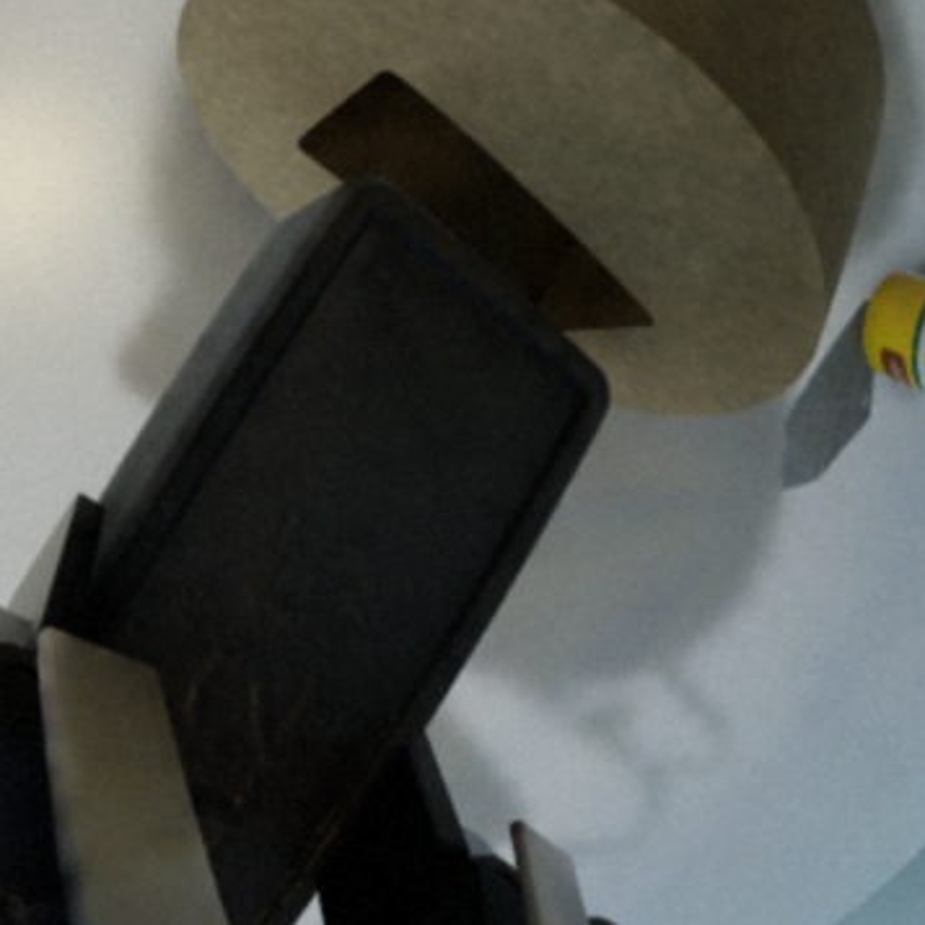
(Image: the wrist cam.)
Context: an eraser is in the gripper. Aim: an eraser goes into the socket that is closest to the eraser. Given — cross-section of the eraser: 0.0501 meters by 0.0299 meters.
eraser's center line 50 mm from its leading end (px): [274, 582]
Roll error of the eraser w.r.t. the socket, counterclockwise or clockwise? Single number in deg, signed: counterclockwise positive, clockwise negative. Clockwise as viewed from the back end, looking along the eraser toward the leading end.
0
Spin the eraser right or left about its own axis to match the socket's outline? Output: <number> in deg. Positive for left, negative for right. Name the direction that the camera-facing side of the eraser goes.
0
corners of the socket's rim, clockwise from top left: [292, 144], [387, 66], [659, 325], [524, 334]
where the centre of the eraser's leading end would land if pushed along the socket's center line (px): [490, 227]
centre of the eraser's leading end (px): [454, 288]
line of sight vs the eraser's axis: 68 degrees
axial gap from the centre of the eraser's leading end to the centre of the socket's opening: 12.1 mm
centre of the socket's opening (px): [471, 224]
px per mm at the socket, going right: 6.5
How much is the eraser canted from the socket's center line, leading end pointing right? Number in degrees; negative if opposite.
1
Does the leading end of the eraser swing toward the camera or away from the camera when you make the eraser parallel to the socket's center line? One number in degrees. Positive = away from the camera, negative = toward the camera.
1
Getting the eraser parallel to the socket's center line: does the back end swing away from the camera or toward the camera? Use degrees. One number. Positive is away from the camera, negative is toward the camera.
-1
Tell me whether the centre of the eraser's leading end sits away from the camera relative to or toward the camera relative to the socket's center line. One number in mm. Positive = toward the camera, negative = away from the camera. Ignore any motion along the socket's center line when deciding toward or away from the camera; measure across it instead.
2.4
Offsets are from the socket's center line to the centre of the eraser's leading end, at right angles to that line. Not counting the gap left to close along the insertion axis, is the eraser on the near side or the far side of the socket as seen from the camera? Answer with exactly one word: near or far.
near
